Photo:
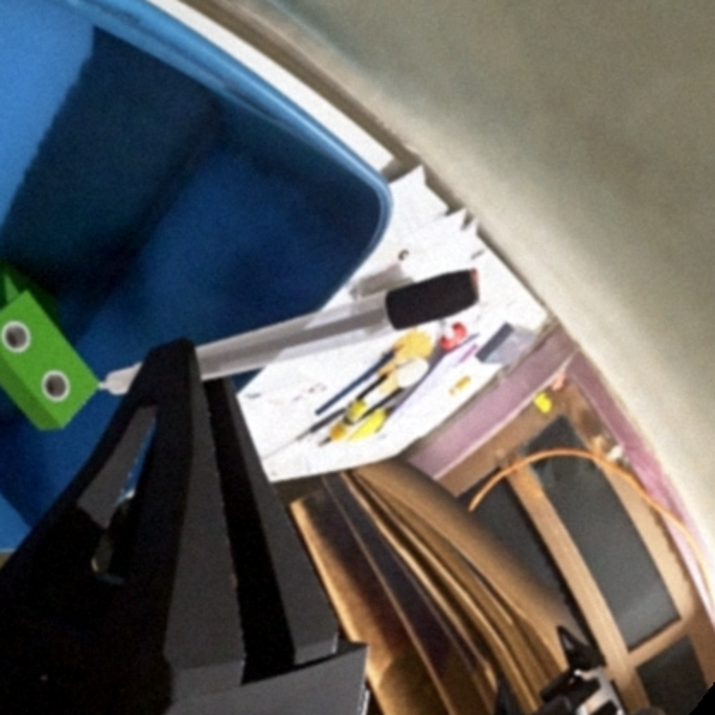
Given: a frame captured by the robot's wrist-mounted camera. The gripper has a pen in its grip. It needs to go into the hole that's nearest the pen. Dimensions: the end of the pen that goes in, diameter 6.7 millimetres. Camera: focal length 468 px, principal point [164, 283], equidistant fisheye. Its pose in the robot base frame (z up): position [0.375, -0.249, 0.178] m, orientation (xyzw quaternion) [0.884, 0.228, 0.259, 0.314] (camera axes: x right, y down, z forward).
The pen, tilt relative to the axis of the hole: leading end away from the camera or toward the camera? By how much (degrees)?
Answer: 1° away

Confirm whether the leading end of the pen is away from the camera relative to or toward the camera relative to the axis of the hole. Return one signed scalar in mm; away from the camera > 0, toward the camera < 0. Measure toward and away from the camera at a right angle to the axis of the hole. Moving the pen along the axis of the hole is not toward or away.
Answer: 1.0

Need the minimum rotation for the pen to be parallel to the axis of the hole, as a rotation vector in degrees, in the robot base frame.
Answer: [-1, 0, -1]

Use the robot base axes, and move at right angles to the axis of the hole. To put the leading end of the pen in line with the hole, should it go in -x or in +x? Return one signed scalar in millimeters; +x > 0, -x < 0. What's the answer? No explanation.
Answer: -2.2

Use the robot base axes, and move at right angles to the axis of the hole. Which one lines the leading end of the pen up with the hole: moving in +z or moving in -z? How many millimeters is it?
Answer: 2.9 mm -z

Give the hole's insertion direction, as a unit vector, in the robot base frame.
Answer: [0.00, -0.88, -0.47]
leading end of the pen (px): [100, 386]
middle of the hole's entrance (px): [55, 385]
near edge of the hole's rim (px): [45, 388]
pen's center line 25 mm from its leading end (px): [146, 376]
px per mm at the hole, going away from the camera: 2.3
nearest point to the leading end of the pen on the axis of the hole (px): [94, 375]
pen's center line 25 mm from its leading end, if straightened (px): [148, 374]
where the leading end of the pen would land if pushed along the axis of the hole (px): [60, 395]
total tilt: 1°
